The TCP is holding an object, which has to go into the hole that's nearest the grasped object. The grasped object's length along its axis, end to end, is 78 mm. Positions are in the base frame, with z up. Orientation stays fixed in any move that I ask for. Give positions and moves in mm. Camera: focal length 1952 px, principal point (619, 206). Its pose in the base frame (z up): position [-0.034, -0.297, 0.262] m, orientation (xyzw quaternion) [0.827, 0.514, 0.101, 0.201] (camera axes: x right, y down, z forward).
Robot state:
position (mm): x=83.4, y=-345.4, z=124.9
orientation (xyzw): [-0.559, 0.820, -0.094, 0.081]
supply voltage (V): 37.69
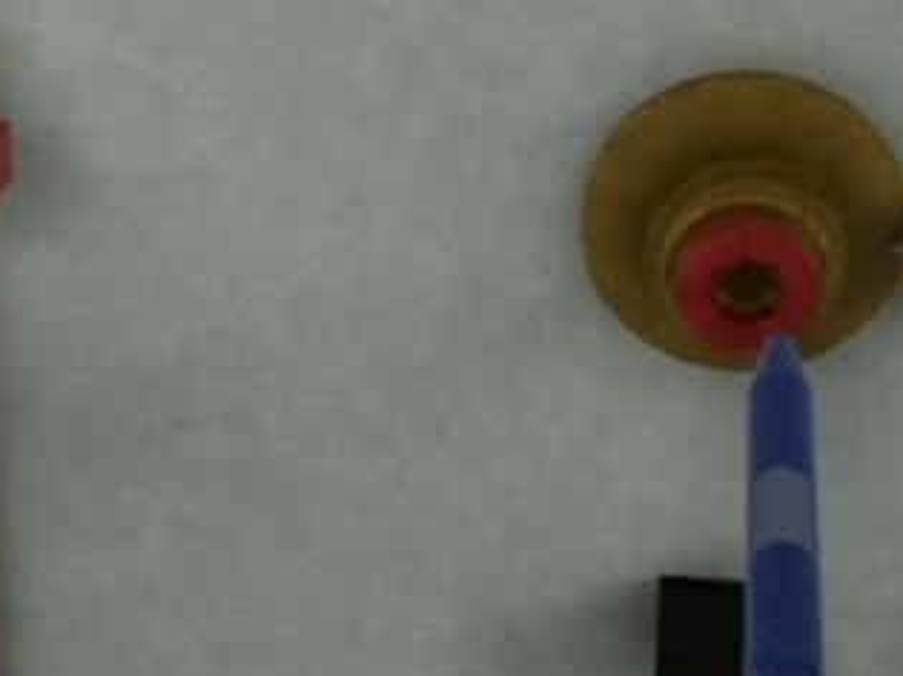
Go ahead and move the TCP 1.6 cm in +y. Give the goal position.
x=83.4, y=-329.4, z=124.9

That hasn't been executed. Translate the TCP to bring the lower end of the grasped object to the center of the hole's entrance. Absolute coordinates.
x=80.2, y=-348.0, z=116.6
